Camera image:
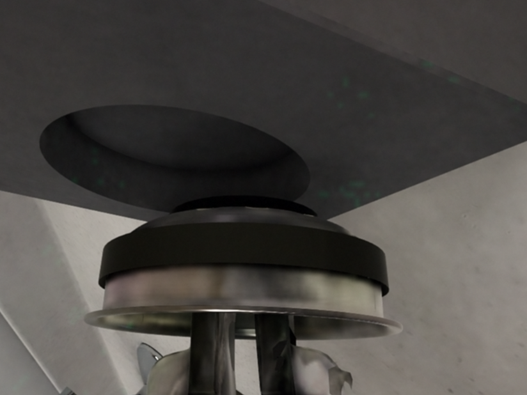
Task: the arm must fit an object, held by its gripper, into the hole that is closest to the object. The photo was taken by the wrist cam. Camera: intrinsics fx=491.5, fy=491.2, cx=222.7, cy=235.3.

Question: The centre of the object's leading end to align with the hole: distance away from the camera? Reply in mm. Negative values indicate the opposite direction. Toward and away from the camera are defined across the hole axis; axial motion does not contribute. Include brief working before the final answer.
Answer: Leading end at (243, 220), hole at (177, 174)
Gap along the axis ≈ 14.0 mm
Pushed straight in, it lands at (247, 175)
Its miss has a component of 7.5 px closer to the camera
Scale that way ≈ 1.29 px/mm
Offset = 7.5 / 1.29 = 5.8 mm
Answer: 5.8
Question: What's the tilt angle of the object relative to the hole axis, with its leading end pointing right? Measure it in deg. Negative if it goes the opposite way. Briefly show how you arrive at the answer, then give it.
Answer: Leading end at (243, 220)
30 mm back along its center line: (240, 328)
If it were straight, that would be at (233, 327)
The difference has a component of 7.5 px right
At about 3.73 px/mm, that's 7.5 / 3.73 = 2.0 mm
Its back end leans asin(2.0 / 30) = 4° that way, so its leading end points left
Answer: -4
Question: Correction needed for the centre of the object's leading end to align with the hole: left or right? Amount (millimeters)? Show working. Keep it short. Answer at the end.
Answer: Leading end at (243, 220), hole at (177, 174)
Gap along the axis ≈ 14.0 mm
Pushed straight in, it lands at (247, 175)
Its miss has a component of 70.2 px right
Scale that way ≈ 3.38 px/mm
Offset = 70.2 / 3.38 = 20.8 mm
Answer: 20.8 mm left
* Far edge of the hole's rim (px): (179, 214)
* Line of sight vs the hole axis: 68 deg
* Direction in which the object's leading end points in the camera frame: [0.03, -0.96, 0.27]
